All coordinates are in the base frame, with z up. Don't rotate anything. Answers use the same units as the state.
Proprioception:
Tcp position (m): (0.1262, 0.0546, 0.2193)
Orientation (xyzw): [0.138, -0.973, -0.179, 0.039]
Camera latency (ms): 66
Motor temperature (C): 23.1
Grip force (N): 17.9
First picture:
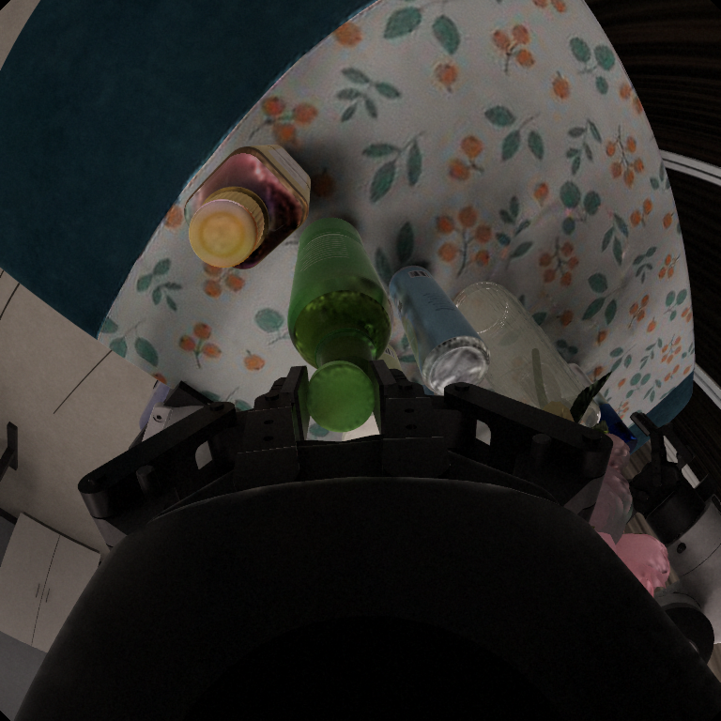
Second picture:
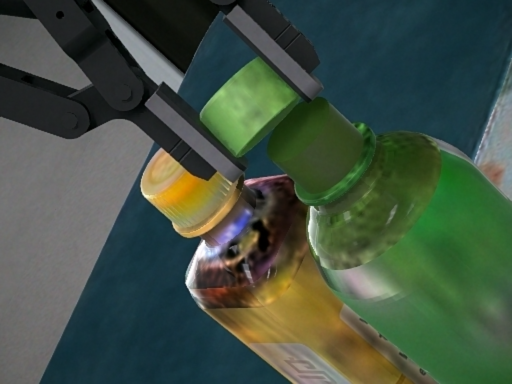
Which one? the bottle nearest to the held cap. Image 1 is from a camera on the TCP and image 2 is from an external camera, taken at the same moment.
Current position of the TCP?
(0.1262, 0.0546, 0.2193)

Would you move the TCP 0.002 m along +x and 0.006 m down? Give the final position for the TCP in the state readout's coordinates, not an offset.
(0.1282, 0.0546, 0.2133)
